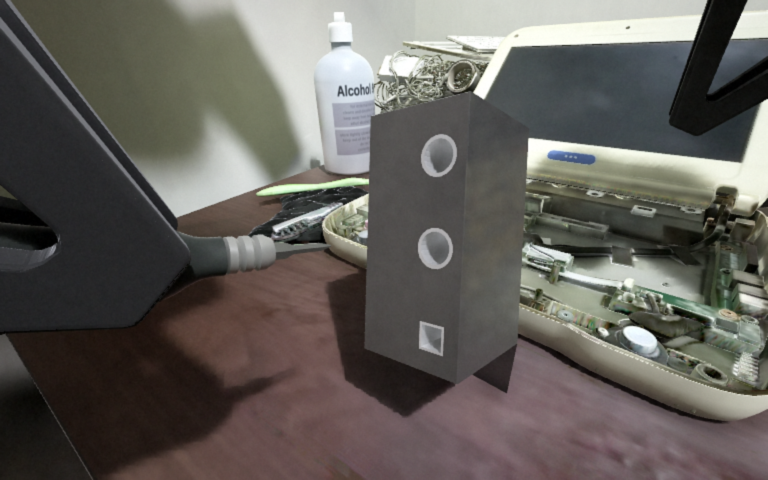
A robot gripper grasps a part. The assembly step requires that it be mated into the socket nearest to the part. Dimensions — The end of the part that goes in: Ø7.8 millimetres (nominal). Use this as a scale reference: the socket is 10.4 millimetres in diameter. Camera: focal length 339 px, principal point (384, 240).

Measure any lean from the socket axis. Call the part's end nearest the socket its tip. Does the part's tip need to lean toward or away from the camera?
It needs to lean away from the camera.
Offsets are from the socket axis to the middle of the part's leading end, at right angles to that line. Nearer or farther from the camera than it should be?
farther
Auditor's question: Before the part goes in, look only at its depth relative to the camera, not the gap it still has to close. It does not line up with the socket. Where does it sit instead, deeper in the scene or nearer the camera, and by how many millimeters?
Deeper in the scene, 7.6 mm
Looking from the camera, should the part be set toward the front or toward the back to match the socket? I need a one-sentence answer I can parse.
It should be set toward the front.
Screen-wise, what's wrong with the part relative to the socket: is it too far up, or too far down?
It's too far up on the screen.
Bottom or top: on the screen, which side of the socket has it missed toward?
top
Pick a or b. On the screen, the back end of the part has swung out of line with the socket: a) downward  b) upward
a
